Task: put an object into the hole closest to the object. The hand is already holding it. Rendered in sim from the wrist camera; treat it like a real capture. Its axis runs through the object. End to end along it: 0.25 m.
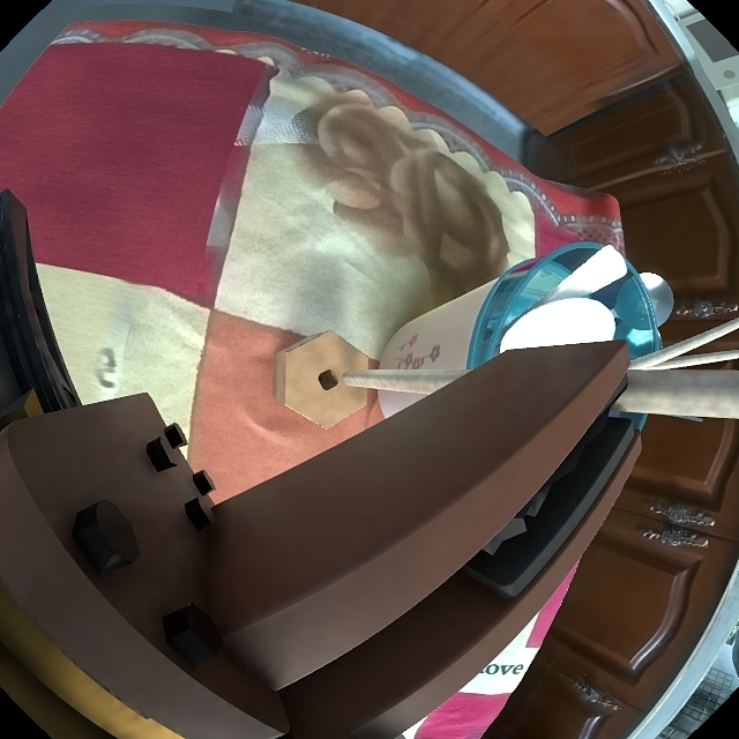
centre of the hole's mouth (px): (328, 379)
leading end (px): (349, 377)
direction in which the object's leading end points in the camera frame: [-0.40, 0.00, 0.92]
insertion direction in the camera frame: [-0.42, -0.02, 0.91]
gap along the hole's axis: 6.7 mm
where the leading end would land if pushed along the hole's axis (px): (344, 377)
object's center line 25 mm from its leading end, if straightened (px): (369, 380)
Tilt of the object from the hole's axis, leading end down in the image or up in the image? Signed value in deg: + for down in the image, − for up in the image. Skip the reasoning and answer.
1
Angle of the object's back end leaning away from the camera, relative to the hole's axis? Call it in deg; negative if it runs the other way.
-1
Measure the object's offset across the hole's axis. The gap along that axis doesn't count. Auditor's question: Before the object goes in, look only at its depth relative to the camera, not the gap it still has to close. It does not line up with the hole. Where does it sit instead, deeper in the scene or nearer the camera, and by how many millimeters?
Deeper in the scene, 8.6 mm
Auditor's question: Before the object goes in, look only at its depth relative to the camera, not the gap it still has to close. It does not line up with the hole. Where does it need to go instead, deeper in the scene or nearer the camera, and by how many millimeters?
Nearer the camera, 8.6 mm
